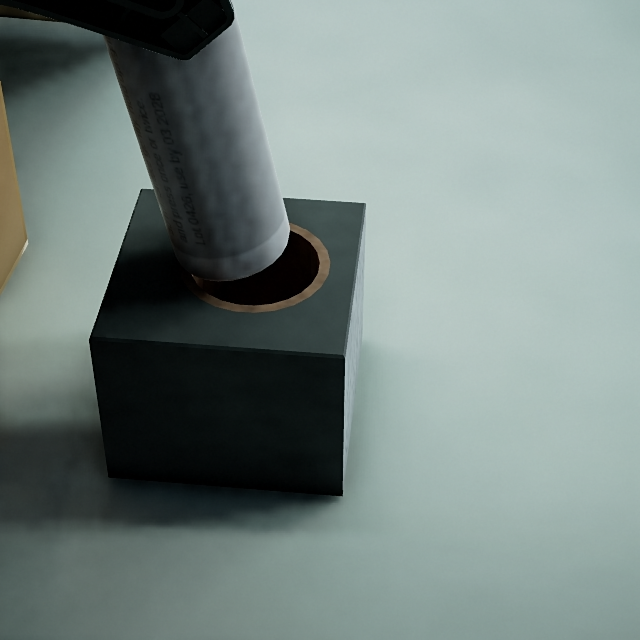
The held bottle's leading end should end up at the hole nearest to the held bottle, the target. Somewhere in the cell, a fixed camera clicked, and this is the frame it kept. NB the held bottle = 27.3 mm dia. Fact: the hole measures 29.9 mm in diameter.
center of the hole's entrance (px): (255, 263)
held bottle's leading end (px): (234, 246)
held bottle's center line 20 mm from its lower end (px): (214, 178)
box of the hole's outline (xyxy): [190, 224, 319, 305]
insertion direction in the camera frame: [0.00, 0.75, 0.66]
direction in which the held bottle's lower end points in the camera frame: [0.18, 0.72, 0.67]
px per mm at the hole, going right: 4.3
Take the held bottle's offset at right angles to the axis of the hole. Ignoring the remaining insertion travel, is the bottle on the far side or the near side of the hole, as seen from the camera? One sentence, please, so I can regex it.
It is on the far side.
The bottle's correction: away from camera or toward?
Toward the camera.
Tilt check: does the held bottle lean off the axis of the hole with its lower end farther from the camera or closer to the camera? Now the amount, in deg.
0.8° farther
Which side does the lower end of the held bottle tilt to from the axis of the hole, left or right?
right
